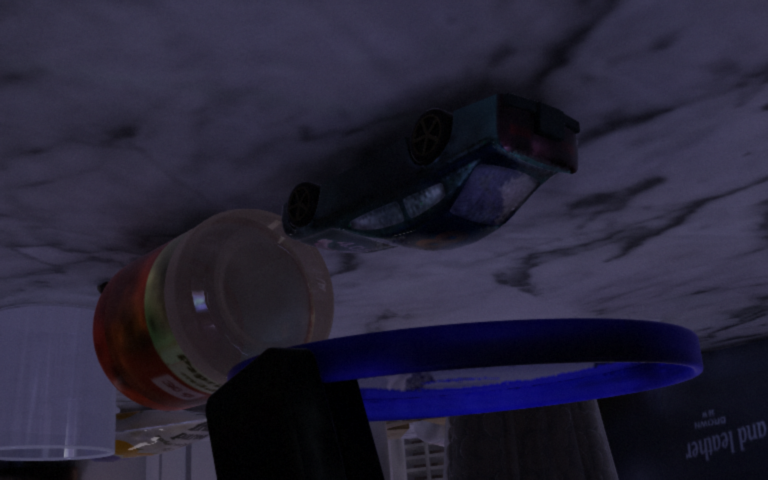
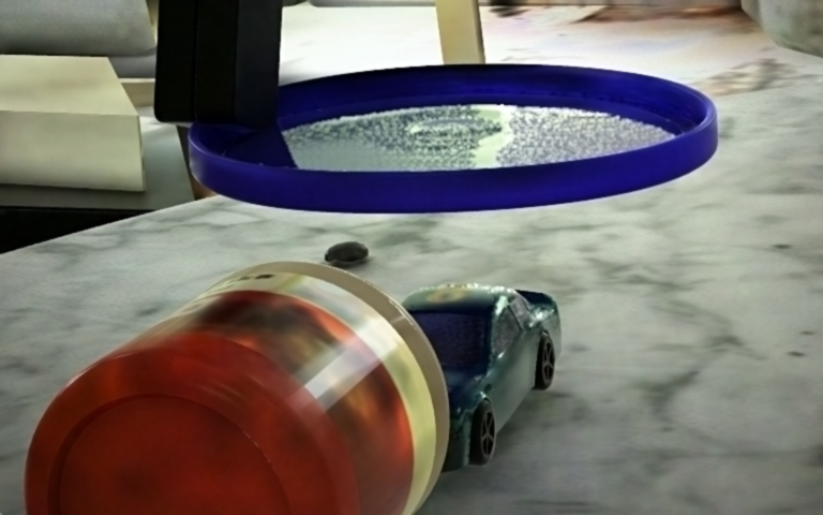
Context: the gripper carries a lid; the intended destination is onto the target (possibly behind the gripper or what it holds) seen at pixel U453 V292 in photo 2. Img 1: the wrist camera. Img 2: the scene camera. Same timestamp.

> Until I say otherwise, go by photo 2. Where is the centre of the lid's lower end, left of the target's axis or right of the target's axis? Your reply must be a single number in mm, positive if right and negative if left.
1
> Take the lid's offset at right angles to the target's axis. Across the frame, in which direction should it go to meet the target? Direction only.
left
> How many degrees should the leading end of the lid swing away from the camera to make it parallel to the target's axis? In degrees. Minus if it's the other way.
-1
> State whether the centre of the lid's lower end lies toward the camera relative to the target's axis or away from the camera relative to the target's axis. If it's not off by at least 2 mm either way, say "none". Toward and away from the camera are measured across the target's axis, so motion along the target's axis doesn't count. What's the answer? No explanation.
none
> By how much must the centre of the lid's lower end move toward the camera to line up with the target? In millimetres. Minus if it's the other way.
-1
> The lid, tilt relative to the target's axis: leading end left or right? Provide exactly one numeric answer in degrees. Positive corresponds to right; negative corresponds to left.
-1
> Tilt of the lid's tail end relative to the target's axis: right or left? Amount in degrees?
right, 1°
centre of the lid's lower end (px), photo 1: [457, 360]
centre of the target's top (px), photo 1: [442, 240]
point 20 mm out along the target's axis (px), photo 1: [451, 339]
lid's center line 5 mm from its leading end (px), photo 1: [460, 386]
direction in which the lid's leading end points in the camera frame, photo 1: [-0.07, -0.96, 0.29]
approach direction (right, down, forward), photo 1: [-0.06, -0.95, 0.32]
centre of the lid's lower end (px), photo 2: [453, 155]
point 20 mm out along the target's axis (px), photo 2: [446, 177]
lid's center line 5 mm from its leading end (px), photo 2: [452, 125]
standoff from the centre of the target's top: 24 mm
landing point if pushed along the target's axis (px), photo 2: [461, 293]
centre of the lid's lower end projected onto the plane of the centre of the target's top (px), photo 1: [446, 242]
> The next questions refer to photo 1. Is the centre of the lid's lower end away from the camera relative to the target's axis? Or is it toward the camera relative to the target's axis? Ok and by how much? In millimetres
away, 2 mm
